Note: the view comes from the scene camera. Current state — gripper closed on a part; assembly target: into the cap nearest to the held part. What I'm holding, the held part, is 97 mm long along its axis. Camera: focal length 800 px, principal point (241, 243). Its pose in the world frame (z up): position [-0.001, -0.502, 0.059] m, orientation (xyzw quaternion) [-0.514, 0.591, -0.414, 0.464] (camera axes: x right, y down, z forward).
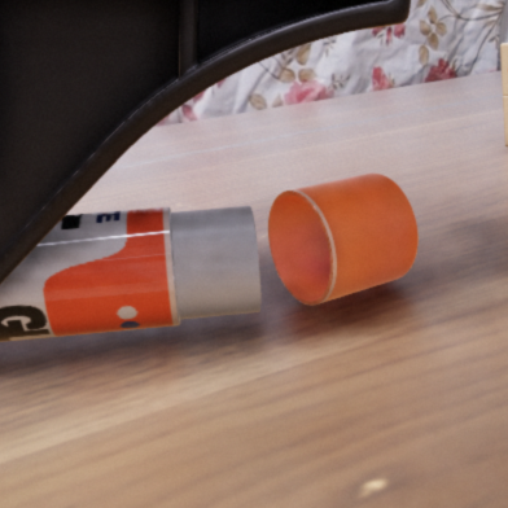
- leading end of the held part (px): (254, 258)
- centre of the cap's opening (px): (298, 248)
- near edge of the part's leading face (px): (258, 253)
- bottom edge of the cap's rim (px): (312, 301)
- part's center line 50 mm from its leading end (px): (31, 278)
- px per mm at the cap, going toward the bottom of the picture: 4.3
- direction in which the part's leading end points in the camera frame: [0.99, -0.09, 0.06]
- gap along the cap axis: 12 mm
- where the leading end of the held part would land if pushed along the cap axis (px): (298, 247)
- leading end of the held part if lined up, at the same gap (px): (254, 259)

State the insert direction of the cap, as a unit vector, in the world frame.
[0.45, -0.89, 0.00]

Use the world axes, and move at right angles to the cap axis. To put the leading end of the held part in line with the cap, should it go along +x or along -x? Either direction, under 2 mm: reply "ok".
ok

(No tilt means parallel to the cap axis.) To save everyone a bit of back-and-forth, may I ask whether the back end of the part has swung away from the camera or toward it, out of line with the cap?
Away

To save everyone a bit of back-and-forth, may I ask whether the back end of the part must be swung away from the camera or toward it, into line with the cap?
Toward

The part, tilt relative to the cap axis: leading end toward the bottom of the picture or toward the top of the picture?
down

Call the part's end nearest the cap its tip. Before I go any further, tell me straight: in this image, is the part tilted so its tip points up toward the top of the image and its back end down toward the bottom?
No

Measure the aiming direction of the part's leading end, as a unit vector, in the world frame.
[0.03, -1.00, -0.05]
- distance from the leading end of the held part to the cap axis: 0 mm
